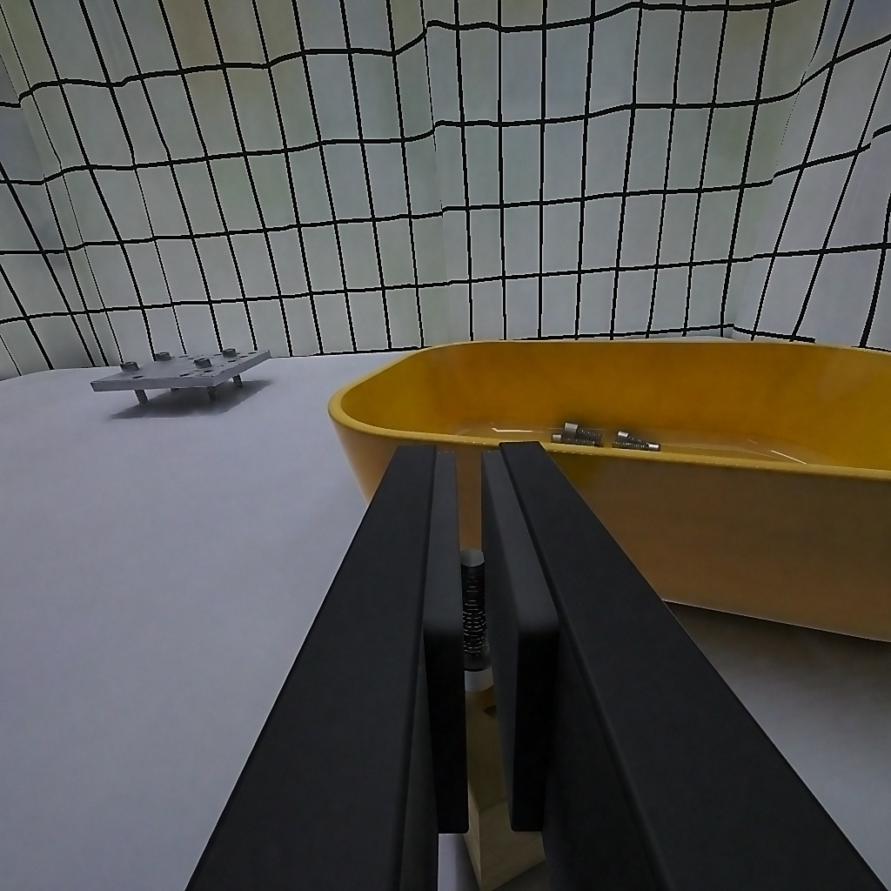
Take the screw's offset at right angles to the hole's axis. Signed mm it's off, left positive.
5.6 mm

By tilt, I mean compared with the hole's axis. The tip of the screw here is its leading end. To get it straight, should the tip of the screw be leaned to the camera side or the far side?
Lean it 4° to the far side.

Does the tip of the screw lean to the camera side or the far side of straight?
It leans to the camera side, by 4°.

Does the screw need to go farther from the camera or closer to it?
Farther from the camera, by 2.4 mm.

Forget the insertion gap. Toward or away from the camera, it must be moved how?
Away from the camera

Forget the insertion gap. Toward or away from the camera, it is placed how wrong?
Too much toward the camera
